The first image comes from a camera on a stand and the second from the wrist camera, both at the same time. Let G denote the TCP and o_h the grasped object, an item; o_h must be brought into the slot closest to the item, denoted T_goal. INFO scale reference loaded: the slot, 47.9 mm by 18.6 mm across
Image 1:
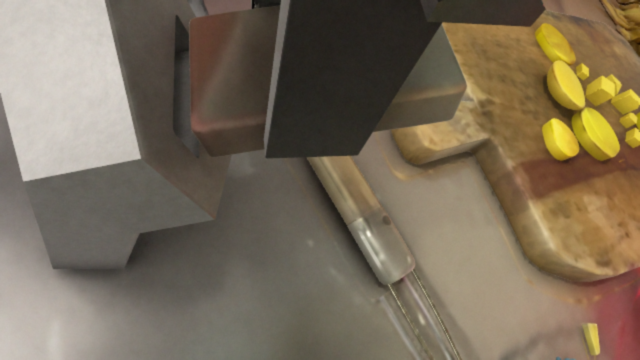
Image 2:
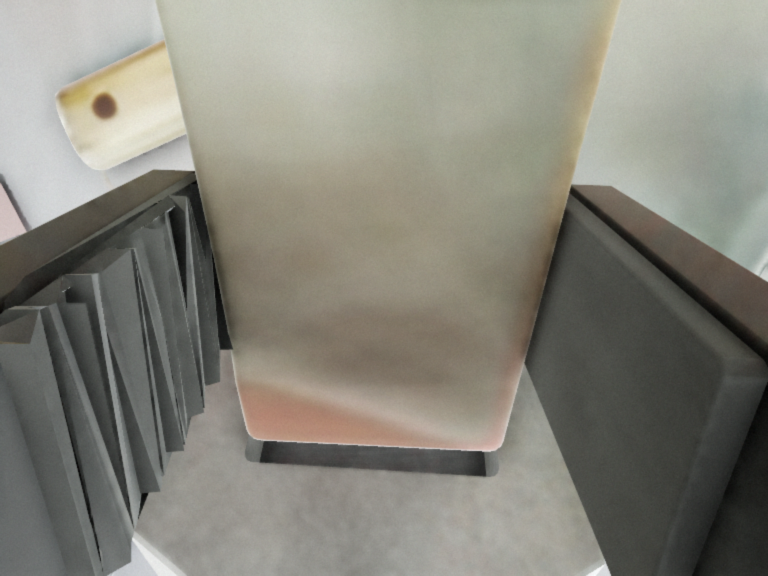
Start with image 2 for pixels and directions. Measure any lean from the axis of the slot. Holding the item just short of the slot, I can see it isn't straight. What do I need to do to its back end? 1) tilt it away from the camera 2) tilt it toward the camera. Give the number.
2
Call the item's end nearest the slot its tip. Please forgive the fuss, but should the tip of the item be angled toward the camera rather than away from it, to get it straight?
No
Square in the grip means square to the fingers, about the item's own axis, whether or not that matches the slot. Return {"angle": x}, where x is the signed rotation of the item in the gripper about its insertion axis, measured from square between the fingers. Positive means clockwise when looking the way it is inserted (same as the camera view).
{"angle": 2}
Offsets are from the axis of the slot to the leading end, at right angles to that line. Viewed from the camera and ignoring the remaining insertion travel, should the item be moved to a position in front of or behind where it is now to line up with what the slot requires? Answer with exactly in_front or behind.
in_front
